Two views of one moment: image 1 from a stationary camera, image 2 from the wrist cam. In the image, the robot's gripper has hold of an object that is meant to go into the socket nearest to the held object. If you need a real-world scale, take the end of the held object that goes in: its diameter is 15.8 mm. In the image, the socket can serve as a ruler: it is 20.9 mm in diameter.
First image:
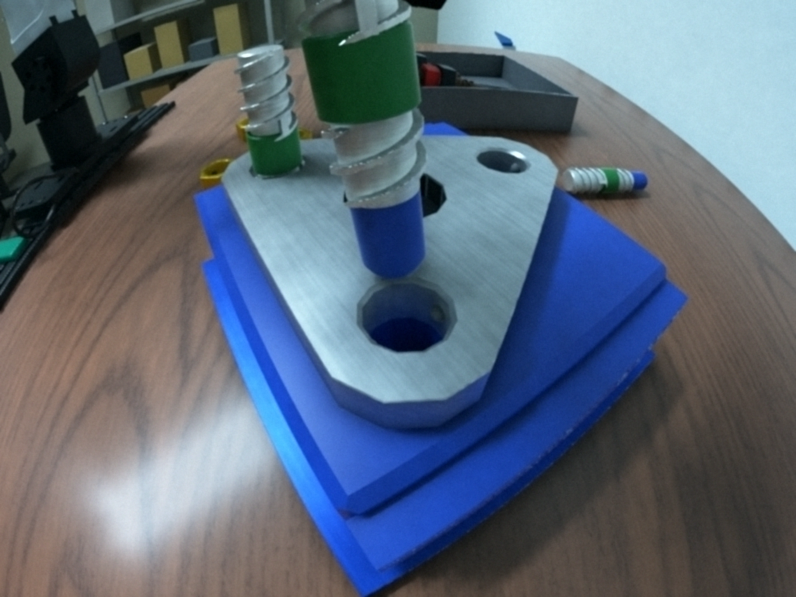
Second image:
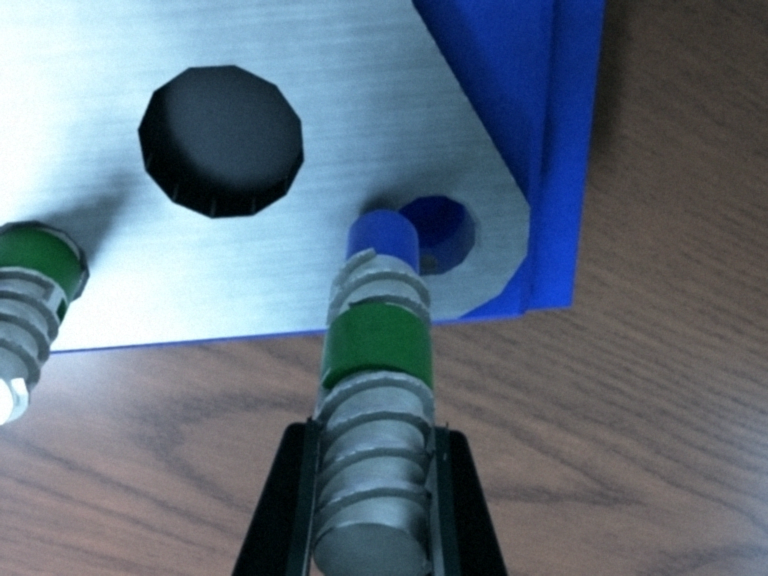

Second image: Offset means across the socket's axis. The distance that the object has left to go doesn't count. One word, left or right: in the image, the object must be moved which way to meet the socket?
right
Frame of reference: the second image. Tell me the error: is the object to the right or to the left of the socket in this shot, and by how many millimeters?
To the left, 10 millimeters
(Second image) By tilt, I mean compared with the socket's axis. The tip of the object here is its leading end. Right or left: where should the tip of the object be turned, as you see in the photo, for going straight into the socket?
left
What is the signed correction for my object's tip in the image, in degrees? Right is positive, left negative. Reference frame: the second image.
-8°
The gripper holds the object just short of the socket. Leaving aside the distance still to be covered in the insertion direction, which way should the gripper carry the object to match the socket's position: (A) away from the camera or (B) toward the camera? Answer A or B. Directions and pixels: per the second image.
A
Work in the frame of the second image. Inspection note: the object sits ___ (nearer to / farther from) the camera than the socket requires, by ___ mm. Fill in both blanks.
Nearer to, 7 mm
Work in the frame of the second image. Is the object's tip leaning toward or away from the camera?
It's leaning toward the camera.
